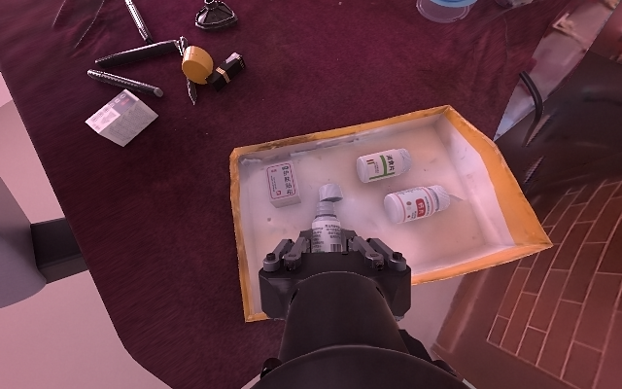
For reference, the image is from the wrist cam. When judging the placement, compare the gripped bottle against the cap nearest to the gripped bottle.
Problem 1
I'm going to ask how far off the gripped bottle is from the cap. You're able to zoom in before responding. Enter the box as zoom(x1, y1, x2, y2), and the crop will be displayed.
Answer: zoom(280, 180, 380, 280)
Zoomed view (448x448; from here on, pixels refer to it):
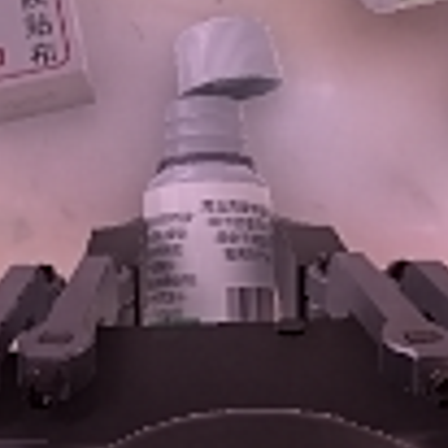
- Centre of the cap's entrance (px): (231, 90)
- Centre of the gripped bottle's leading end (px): (203, 108)
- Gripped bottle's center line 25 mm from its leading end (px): (207, 197)
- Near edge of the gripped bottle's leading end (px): (201, 95)
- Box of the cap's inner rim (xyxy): [185, 75, 278, 103]
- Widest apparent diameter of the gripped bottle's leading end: 77 px
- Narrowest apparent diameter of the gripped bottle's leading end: 24 px
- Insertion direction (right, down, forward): [-0.13, -0.95, 0.29]
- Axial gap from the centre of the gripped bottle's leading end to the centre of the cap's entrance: 3.1 mm
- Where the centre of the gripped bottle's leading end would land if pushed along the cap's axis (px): (202, 97)

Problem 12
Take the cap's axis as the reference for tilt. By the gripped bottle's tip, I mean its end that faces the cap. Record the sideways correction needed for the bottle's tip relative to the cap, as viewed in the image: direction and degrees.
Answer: Left, 7°

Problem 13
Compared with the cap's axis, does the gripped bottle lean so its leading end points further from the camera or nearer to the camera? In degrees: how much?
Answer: Further, 4°

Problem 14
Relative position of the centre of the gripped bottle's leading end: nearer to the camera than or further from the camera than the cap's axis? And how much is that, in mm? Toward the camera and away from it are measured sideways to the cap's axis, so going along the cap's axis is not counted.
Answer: Can't tell exactly from this view: somewhere between 14.0 mm nearer and 6.0 mm further. A closer look or another angle would help.
